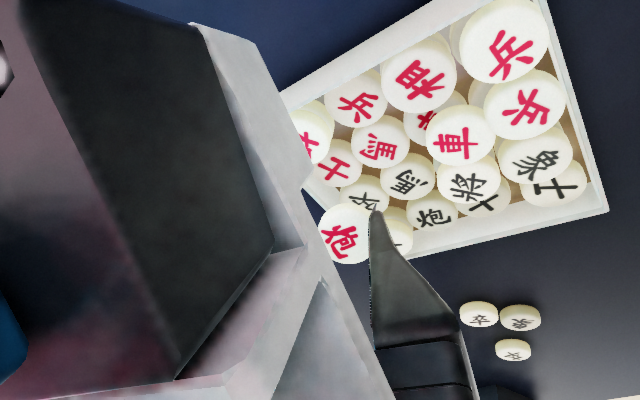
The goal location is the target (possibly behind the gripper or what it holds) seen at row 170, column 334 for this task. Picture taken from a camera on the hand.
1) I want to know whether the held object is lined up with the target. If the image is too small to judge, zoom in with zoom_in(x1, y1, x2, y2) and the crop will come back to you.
zoom_in(270, 140, 430, 300)
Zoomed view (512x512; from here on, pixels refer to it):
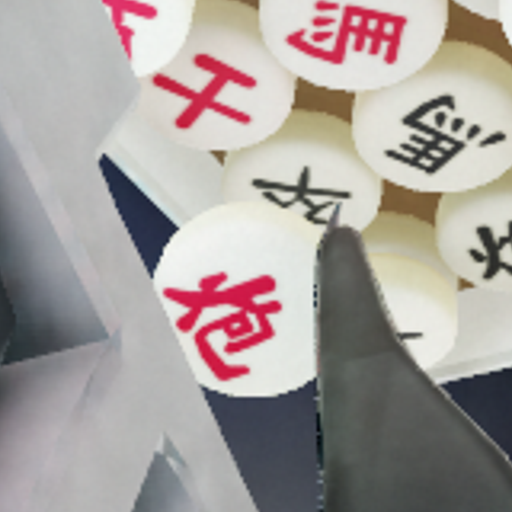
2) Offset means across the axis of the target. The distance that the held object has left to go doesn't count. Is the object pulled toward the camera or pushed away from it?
pushed
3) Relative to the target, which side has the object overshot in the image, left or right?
Right
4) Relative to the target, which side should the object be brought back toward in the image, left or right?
Left
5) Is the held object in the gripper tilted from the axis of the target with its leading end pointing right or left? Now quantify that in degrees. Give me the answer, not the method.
3° right
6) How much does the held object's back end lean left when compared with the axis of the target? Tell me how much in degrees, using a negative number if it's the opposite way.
3
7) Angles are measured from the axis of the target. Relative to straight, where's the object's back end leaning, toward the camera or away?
It's leaning toward the camera.
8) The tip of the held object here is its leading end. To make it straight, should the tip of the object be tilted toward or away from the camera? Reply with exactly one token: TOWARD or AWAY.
TOWARD
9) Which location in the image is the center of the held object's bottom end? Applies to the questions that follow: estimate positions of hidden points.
(252, 286)
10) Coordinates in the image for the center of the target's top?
(206, 96)
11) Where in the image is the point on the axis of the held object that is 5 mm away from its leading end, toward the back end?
(248, 301)
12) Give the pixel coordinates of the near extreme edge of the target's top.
(214, 32)
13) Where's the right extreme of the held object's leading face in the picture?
(346, 304)
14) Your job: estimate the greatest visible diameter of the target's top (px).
168
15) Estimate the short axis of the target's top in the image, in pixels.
120
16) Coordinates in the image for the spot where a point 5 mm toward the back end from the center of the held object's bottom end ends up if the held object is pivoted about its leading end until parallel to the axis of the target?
(248, 314)
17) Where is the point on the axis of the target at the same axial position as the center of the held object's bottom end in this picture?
(175, 252)
